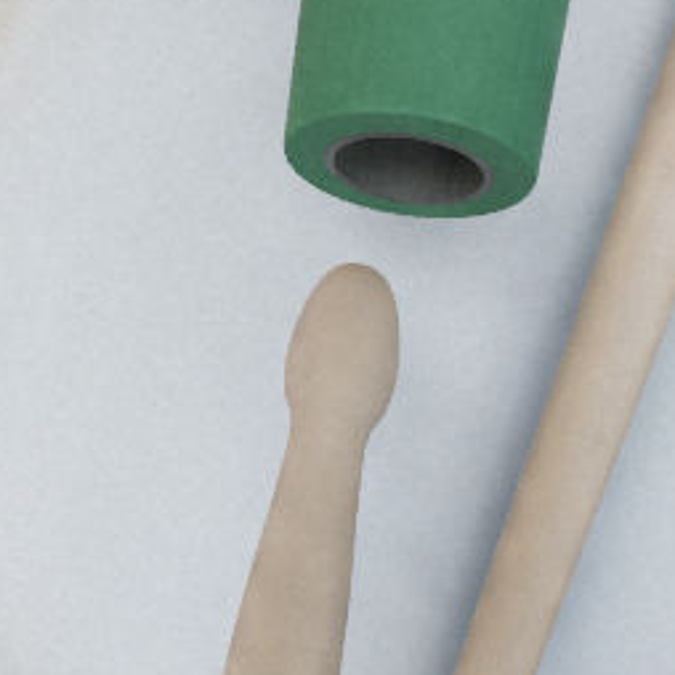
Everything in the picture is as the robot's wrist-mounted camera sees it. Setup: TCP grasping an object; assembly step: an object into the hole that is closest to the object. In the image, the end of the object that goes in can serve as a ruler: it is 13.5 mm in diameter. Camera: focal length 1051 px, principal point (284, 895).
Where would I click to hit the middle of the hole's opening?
(408, 171)
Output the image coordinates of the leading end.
(361, 267)
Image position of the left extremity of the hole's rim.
(332, 159)
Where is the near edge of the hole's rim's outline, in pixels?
(414, 139)
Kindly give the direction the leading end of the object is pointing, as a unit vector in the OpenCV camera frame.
[0.19, -0.95, -0.26]
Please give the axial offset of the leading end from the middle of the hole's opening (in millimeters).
13 mm
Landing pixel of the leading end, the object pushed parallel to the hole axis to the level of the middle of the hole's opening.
(380, 137)
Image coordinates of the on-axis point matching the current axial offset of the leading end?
(389, 292)
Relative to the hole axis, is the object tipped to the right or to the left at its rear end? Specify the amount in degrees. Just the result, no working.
Left, 3°
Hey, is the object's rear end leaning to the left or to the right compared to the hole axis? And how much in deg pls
Left, 3°
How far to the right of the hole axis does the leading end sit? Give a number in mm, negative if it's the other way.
-4
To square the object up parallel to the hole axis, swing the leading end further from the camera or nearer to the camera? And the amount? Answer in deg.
Nearer, 1°
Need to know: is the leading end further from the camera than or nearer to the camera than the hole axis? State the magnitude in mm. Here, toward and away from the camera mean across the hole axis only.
Nearer, 8 mm
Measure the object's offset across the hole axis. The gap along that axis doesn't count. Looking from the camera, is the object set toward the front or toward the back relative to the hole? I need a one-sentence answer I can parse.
It is set toward the front.
